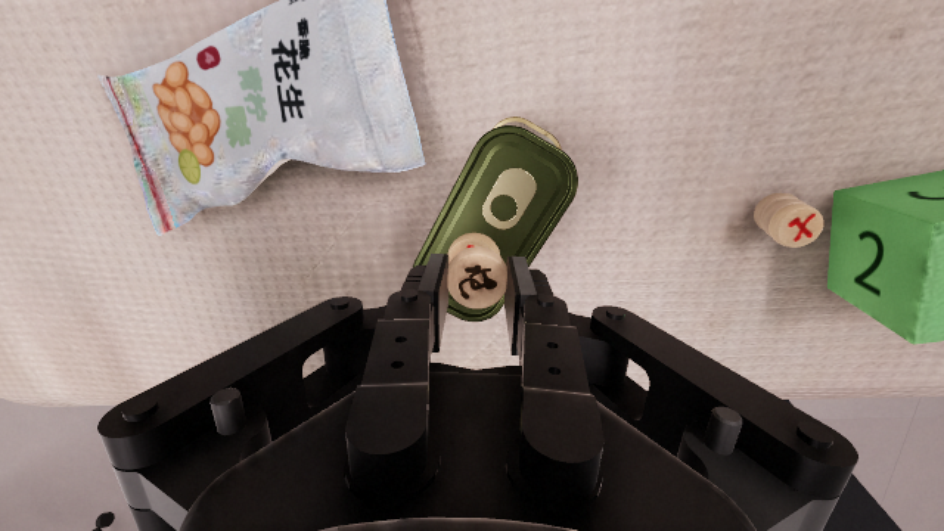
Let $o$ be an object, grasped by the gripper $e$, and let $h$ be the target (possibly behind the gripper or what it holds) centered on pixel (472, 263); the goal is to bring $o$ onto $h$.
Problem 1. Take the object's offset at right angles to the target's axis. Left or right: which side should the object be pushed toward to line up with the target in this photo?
left
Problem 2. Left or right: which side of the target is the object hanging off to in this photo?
right
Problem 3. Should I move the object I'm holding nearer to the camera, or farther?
I should move it farther.
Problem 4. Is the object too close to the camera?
Yes.
